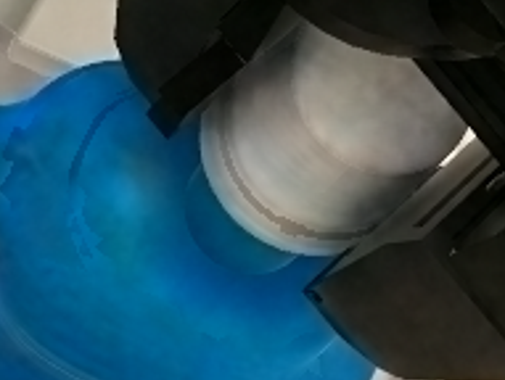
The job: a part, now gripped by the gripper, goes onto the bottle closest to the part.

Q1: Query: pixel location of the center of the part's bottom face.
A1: (310, 144)

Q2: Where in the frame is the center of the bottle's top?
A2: (282, 178)

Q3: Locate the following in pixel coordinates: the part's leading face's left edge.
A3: (198, 128)

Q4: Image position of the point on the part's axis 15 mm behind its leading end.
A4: (356, 105)

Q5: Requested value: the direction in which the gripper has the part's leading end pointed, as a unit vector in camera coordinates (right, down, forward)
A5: [-0.39, 0.31, 0.87]

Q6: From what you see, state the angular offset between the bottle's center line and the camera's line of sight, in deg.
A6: 25

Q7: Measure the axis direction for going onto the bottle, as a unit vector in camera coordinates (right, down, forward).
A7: [-0.41, 0.35, 0.84]

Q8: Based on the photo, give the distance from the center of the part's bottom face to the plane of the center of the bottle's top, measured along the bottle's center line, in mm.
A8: 1.7

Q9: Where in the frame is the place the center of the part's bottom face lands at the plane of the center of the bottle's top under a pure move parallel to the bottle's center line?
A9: (305, 148)

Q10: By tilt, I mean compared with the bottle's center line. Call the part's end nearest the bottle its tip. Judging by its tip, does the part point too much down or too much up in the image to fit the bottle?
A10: up

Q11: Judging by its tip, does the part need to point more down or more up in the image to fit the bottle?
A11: down

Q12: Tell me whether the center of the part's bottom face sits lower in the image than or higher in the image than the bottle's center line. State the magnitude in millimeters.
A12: 3.7 mm higher

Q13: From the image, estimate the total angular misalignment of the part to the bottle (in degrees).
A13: 3
